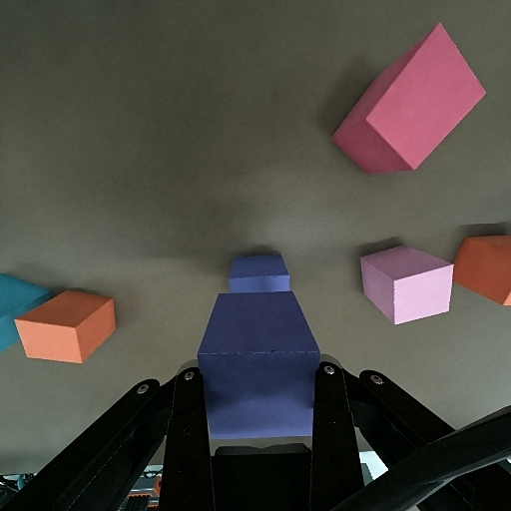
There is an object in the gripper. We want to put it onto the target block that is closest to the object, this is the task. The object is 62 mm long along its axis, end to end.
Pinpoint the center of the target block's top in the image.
(260, 302)
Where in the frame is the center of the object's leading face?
(257, 322)
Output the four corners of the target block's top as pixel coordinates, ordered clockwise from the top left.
(228, 278), (290, 274), (289, 322), (234, 326)
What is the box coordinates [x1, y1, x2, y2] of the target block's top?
[228, 274, 290, 326]
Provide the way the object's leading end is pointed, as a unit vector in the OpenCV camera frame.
[-0.02, -0.26, 0.97]
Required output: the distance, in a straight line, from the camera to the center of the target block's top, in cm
18.8 cm
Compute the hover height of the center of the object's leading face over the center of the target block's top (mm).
35.8 mm
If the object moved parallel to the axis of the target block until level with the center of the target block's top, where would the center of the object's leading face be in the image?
(256, 297)
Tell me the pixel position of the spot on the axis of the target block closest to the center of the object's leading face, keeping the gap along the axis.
(262, 327)
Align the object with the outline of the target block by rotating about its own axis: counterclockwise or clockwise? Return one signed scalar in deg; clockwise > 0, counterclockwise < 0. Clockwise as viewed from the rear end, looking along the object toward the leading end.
-1.1
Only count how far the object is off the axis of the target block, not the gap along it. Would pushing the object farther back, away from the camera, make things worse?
No
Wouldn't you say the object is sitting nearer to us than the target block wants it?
Yes
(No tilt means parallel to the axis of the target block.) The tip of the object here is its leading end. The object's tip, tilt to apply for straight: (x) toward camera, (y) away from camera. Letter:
x
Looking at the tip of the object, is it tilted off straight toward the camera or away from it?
Away
